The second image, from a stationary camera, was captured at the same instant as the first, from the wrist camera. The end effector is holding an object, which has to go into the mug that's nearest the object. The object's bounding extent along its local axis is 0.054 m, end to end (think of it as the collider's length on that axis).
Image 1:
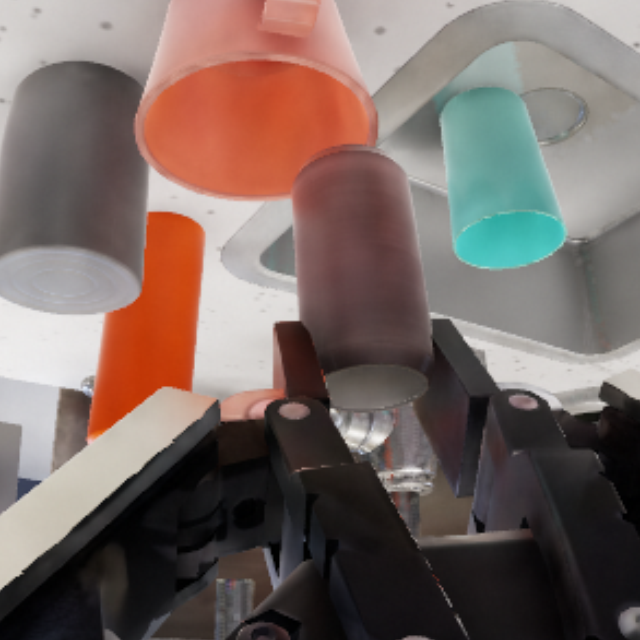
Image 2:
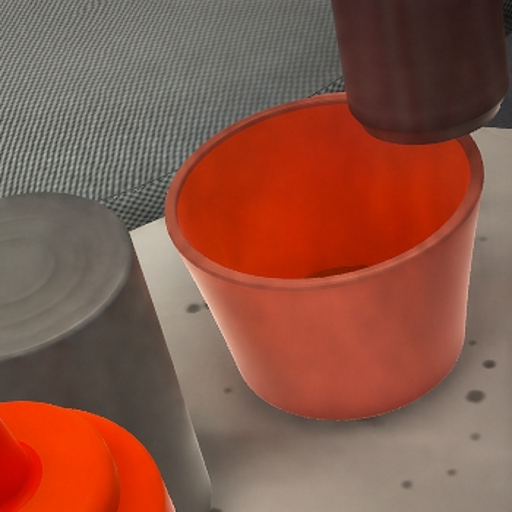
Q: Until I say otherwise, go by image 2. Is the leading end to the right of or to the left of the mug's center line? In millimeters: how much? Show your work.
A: Leading end at (429, 110), mug at (318, 181)
Gap along the axis ≈ 11.1 mm
Pushed straight in, it lands at (435, 161)
Its miss has a component of 119.1 px to the right
Scale that way ≈ 5.63 px/mm
Offset = 119.1 / 5.63 = 21.2 mm
Answer: right, 21.2 mm

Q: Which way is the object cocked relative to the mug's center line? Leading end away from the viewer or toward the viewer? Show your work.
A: If it were straight, the object would be seen about 56° from end-on
It's seen about 61° from end-on
Its back end leans 61 - 56 = 5° away from the viewer, so its leading end points toward the viewer
Answer: toward
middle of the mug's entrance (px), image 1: (257, 137)
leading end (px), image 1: (348, 177)
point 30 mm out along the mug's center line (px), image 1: (259, 245)
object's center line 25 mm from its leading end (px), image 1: (359, 266)
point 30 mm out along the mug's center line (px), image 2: (292, 43)
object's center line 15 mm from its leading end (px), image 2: (419, 34)
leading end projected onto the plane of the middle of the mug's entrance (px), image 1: (345, 139)

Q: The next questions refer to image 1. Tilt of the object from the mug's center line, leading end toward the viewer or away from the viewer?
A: away

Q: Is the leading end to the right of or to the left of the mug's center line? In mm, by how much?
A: right, 21.0 mm

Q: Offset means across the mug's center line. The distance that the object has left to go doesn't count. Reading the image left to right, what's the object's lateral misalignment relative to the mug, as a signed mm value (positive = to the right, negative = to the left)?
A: +21.0 mm
